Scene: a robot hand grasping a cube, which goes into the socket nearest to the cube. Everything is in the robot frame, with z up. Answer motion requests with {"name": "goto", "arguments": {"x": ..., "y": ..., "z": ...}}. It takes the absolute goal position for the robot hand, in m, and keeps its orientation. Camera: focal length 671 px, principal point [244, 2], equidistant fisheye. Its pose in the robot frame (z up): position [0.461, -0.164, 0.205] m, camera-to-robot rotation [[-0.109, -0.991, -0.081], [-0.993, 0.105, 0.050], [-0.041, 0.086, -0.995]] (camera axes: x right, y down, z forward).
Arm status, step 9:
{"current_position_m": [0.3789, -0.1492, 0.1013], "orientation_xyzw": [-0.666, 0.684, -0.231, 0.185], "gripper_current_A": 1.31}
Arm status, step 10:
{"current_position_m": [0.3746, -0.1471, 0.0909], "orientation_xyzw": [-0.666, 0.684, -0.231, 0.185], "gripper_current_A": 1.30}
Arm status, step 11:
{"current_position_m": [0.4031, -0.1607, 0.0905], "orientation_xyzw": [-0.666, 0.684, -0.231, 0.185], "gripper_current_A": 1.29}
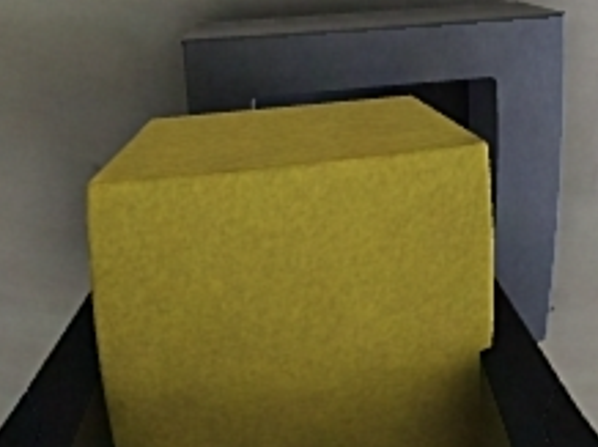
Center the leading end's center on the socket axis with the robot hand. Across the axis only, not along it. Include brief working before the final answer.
Now at [0.4031, -0.1607, 0.0905]
Move by [-0.0050, -0.0239, 0.0000]
x: 0.4031 - 0.0050 = 0.3981
y: -0.1607 - 0.0239 = -0.1846
z: 0.0905 + 0.0000 = 0.0905
Answer: {"name": "goto", "arguments": {"x": 0.3981, "y": -0.1846, "z": 0.0905}}

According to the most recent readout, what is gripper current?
1.29 A

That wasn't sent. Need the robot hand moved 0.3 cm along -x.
{"name": "goto", "arguments": {"x": 0.4001, "y": -0.1607, "z": 0.0905}}

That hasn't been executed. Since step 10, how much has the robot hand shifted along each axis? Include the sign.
[0.0285, -0.0136, -0.0004]
